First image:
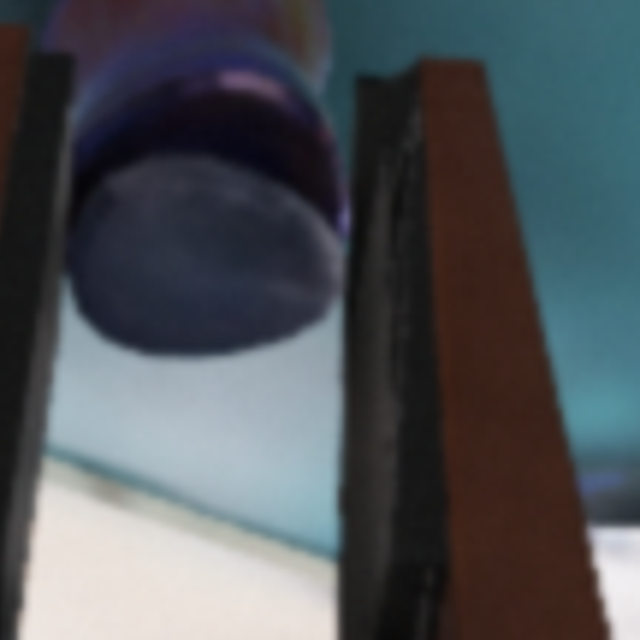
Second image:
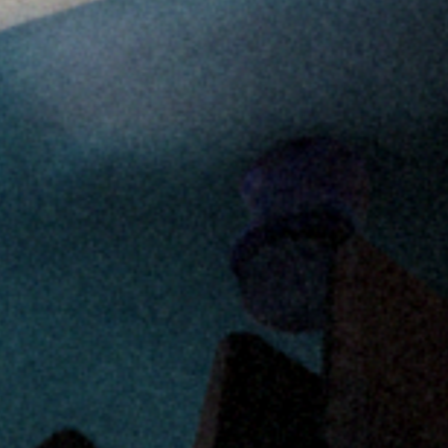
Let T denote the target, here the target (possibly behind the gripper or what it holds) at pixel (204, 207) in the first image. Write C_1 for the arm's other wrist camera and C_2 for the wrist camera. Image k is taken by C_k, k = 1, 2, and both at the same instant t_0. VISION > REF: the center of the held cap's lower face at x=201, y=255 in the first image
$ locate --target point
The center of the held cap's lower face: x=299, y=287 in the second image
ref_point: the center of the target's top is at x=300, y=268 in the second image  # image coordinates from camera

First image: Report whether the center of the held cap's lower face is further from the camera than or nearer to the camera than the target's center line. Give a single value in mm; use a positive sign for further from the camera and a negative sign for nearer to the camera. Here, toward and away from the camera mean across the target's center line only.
0.1
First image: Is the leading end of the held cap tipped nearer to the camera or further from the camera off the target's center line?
Nearer
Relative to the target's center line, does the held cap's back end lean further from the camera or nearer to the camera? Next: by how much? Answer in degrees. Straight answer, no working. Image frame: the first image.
3° further
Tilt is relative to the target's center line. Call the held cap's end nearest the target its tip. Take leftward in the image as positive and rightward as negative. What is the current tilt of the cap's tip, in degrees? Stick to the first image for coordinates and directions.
-5°
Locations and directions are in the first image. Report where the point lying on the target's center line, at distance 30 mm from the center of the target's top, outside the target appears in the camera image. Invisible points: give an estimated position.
x=224, y=559
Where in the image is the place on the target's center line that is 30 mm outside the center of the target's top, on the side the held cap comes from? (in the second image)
x=287, y=411
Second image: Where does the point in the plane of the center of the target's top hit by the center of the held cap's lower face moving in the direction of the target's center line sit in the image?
x=301, y=266
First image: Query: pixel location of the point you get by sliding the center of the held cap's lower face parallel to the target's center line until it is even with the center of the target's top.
x=198, y=208
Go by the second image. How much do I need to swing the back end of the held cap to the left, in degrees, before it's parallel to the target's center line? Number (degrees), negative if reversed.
0
